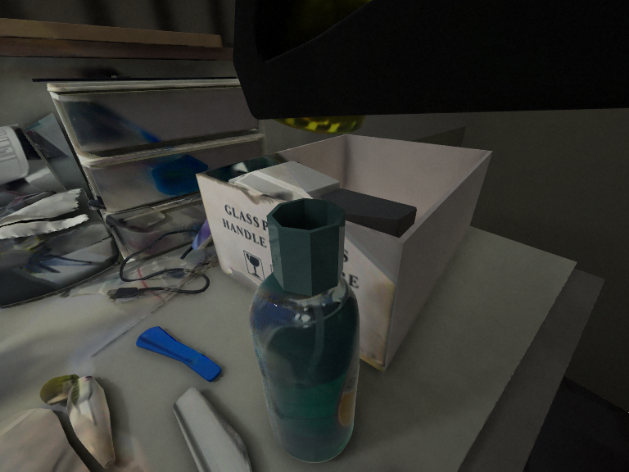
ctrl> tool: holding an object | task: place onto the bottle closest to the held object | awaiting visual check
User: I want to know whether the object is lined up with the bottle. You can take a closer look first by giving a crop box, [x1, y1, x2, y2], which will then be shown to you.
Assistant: [90, 0, 450, 360]
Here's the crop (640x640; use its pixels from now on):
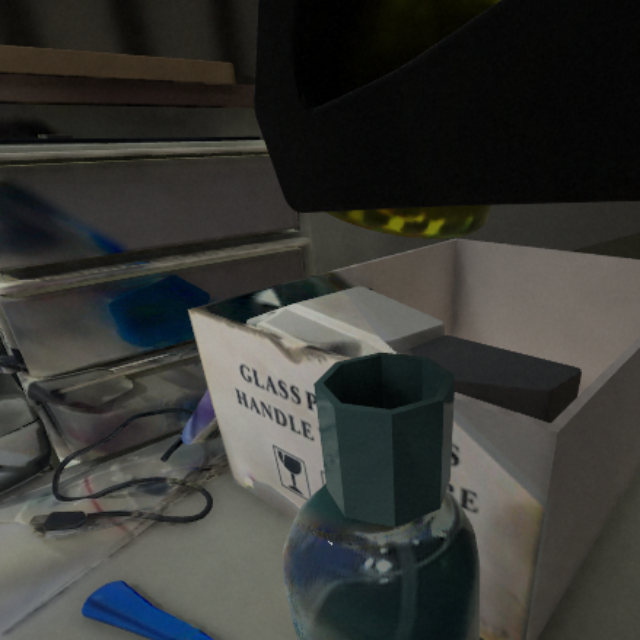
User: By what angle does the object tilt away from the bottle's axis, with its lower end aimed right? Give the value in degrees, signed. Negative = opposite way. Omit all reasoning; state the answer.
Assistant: -11
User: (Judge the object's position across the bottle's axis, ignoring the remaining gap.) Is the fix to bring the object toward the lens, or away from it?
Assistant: Toward the lens, 6.9 mm.
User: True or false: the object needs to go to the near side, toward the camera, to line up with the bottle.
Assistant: True
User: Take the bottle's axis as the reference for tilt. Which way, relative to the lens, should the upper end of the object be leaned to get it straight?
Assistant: Away from the lens
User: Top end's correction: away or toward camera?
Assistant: away
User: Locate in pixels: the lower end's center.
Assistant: (393, 203)
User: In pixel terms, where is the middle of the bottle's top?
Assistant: (385, 379)
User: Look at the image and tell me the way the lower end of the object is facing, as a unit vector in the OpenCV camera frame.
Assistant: [-0.18, 0.75, 0.64]
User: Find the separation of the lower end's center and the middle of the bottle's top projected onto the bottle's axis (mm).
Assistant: 26.3 mm
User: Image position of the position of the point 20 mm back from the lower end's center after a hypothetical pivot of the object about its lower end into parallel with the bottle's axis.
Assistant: (389, 37)
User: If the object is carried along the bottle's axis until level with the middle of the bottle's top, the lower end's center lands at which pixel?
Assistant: (396, 362)
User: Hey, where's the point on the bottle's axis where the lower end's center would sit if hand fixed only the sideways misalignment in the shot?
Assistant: (379, 209)
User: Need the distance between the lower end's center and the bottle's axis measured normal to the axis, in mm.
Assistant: 7.2 mm
